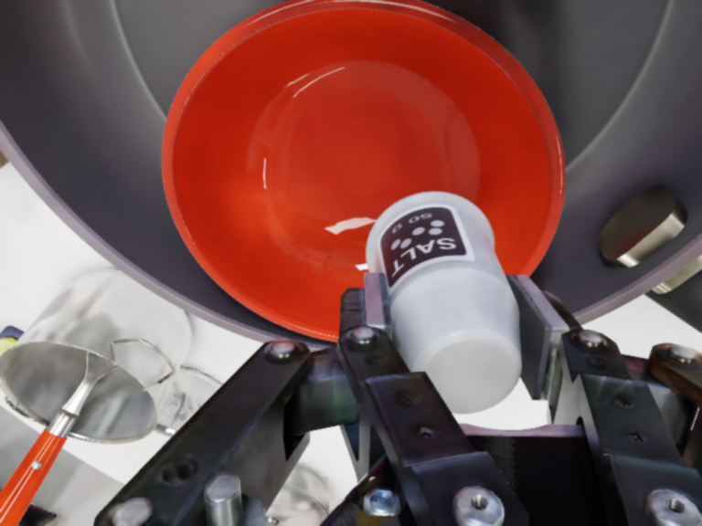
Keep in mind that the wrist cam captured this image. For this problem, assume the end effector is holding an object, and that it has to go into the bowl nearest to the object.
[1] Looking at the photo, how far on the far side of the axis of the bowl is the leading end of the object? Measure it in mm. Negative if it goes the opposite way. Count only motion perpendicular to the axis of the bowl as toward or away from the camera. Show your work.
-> Leading end at [428, 249], bowl at [356, 209]
Gap along the axis ≈ 25.7 mm
Pushed straight in, it lands at [428, 211]
Its miss has a component of 3.4 px towards the camera
Scale that way ≈ 2.08 px/mm
Offset = 3.4 / 2.08 = 1.6 mm
Final answer: -1.6
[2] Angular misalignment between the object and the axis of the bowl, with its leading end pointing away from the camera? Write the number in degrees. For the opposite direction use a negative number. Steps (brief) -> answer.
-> If it were straight, the object would be seen about 37° from end-on
It's seen about 28° from end-on
Its tail end leans 37 - 28 = 9° towards the camera, so its leading end points away from the camera
Final answer: +9
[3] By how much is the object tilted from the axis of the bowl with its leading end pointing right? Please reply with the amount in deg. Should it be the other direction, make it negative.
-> -6
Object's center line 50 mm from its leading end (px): [453, 328]
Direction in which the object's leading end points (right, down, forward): [-0.01, -0.47, 0.88]
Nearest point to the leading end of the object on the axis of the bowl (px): [350, 246]
